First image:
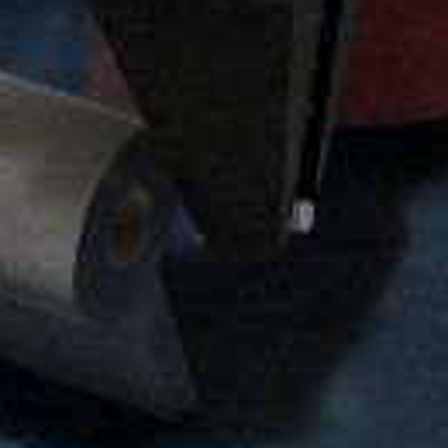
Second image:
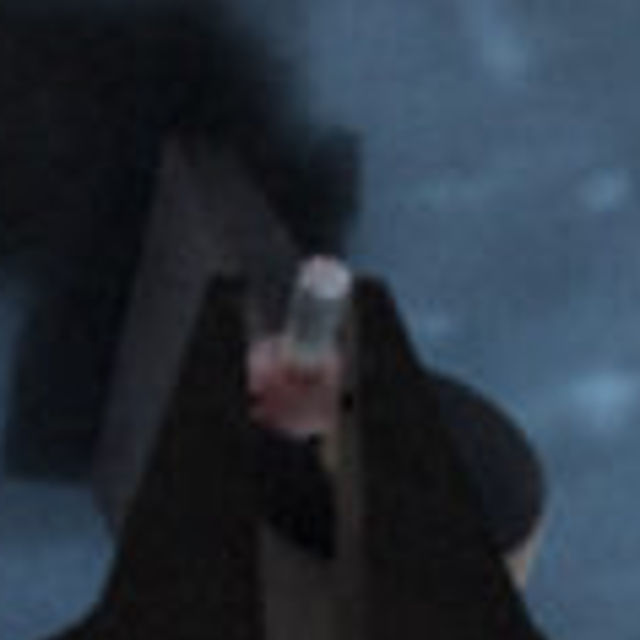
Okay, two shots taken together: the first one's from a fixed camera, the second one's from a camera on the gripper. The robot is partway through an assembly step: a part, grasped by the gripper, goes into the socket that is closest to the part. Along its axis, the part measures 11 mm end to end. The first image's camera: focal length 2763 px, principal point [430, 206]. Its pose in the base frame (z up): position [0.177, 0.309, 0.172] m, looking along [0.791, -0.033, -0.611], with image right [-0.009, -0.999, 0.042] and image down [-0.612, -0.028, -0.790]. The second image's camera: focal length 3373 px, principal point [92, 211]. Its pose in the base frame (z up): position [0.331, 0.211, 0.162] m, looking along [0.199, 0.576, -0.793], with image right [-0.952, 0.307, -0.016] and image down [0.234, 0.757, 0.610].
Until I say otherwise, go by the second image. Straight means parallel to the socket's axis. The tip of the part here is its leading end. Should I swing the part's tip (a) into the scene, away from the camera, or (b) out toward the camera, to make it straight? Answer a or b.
b
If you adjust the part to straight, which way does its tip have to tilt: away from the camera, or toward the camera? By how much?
Toward the camera, 14 degrees
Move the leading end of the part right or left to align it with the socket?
right
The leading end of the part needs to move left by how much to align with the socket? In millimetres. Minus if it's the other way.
-5.3
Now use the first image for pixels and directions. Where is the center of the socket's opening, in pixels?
[129, 227]
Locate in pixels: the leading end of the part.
[193, 206]
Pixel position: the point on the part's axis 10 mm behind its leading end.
[299, 215]
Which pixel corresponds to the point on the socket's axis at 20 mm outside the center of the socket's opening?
[346, 302]
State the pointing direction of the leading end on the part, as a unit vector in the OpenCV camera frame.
[-0.90, -0.08, 0.42]
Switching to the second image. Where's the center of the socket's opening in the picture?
[383, 462]
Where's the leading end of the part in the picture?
[293, 403]
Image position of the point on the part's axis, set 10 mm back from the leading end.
[322, 285]
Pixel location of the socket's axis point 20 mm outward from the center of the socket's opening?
[466, 157]
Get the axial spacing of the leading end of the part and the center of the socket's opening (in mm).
3.0
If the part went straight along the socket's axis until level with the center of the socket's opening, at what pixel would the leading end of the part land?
[282, 446]
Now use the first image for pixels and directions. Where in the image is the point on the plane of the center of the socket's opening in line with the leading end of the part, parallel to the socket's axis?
[162, 195]
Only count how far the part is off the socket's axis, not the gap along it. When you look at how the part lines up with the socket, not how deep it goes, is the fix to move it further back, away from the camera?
No
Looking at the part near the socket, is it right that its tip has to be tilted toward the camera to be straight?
Yes
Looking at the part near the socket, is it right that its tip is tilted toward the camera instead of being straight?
No
